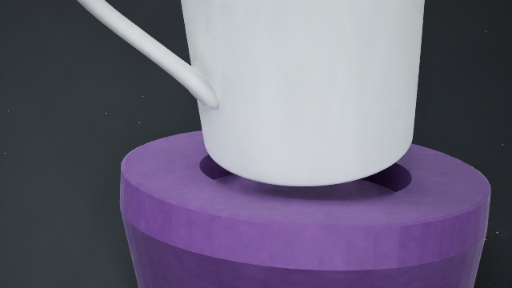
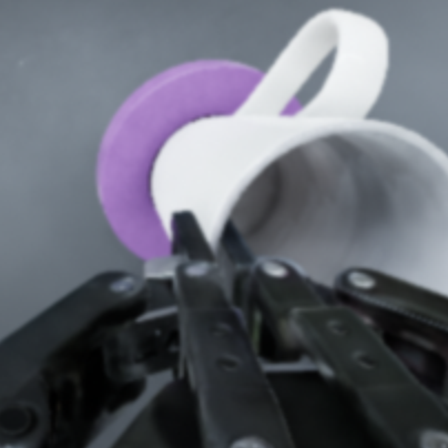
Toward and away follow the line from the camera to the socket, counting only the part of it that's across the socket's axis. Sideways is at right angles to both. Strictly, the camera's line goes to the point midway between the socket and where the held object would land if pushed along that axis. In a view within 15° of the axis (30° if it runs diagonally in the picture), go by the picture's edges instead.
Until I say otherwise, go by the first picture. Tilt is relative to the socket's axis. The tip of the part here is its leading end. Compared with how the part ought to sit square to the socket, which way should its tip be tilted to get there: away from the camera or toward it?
Toward it
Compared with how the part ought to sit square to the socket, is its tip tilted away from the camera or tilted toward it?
Away from the camera
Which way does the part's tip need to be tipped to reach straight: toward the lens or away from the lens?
Toward the lens, by 13°.
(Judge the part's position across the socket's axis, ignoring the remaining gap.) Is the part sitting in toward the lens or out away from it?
in
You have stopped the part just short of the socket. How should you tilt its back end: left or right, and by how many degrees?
Right, 5°
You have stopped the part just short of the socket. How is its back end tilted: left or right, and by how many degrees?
Left, 5°
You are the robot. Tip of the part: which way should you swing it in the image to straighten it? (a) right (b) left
b
